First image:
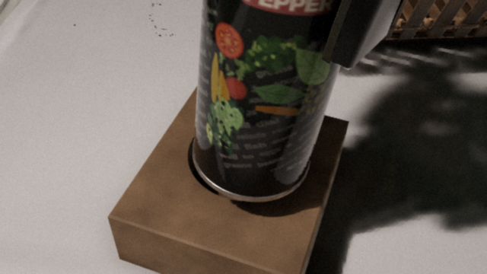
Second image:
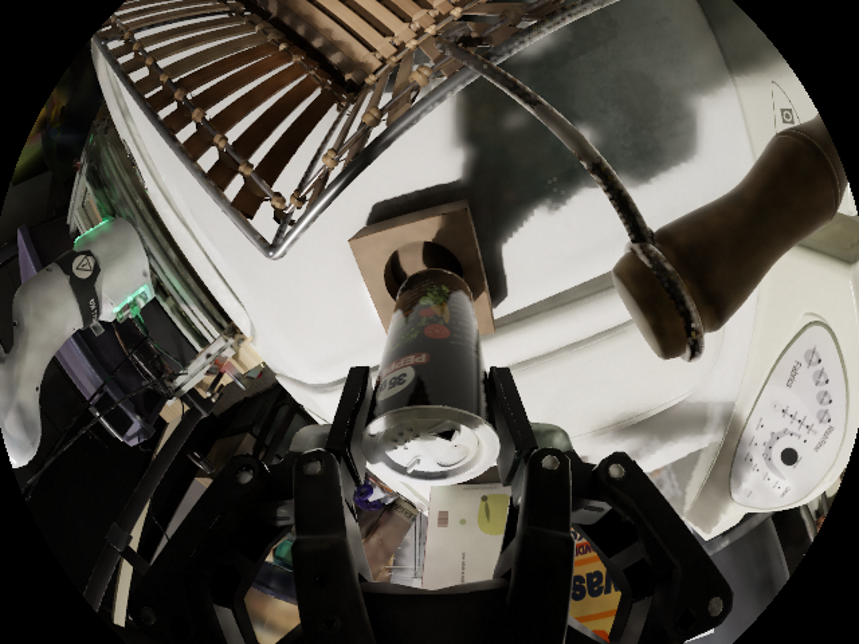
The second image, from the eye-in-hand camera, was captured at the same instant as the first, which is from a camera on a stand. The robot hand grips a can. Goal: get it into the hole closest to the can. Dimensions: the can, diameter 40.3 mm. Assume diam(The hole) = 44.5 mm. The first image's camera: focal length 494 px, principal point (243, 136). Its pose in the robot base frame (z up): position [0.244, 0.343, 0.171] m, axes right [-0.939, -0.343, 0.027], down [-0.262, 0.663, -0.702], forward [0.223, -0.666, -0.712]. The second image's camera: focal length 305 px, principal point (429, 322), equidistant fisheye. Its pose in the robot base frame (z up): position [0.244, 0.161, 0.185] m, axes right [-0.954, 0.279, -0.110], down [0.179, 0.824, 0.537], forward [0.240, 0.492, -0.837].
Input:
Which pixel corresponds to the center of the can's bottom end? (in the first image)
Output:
(251, 154)
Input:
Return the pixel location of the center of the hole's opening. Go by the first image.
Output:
(246, 154)
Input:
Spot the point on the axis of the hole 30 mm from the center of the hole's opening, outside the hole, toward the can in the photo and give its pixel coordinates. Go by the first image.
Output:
(249, 93)
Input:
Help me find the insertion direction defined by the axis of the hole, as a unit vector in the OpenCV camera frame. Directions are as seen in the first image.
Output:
[-0.03, 0.70, 0.71]
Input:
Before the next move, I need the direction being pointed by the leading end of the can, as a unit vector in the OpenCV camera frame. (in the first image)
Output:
[-0.11, 0.68, 0.72]
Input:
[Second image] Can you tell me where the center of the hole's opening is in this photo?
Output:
(423, 279)
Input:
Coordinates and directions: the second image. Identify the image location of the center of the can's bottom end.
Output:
(434, 303)
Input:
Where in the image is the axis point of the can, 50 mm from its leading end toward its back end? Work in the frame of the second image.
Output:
(432, 363)
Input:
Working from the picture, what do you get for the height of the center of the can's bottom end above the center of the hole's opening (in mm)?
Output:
11.7 mm
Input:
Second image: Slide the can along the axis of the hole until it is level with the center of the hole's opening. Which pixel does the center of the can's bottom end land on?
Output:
(436, 293)
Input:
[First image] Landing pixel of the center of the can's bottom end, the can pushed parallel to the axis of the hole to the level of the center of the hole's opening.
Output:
(249, 176)
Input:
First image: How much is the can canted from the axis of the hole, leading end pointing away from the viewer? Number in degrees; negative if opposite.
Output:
1
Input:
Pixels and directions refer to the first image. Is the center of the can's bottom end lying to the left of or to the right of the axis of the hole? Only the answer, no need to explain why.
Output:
right
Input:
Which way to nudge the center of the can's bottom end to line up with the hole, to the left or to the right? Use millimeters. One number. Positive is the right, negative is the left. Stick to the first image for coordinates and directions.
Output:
-1.5
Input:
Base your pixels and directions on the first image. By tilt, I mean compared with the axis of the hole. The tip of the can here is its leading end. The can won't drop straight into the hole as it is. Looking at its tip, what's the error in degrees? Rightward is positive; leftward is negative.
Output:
-5°
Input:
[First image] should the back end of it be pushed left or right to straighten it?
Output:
left
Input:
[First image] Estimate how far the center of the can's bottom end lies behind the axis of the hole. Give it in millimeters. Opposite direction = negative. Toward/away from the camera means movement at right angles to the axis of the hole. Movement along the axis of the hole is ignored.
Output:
-11.0
